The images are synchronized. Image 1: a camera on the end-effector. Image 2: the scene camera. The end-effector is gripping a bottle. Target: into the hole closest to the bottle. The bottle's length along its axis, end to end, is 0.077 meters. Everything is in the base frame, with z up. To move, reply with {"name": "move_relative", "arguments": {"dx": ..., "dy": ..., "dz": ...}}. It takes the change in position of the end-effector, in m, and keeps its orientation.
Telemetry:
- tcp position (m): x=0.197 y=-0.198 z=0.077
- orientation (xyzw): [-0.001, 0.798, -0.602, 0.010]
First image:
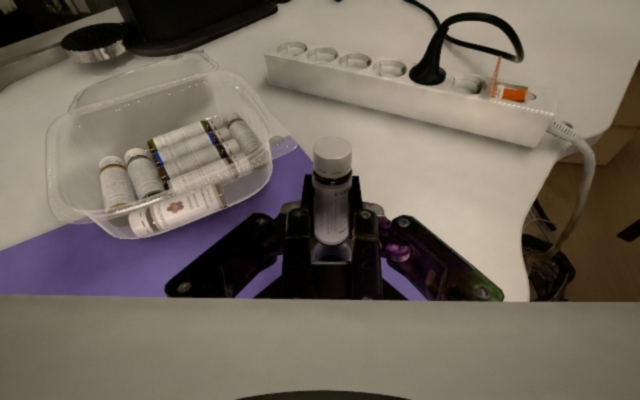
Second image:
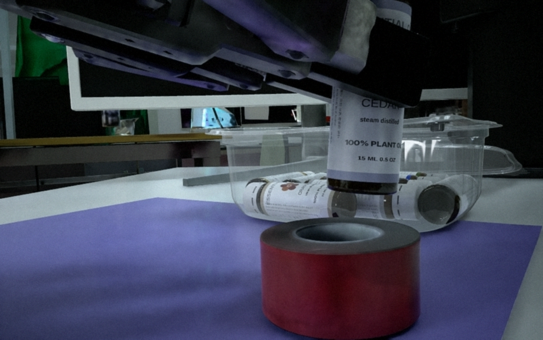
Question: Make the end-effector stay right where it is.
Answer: {"name": "move_relative", "arguments": {"dx": 0.000, "dy": 0.000, "dz": 0.000}}
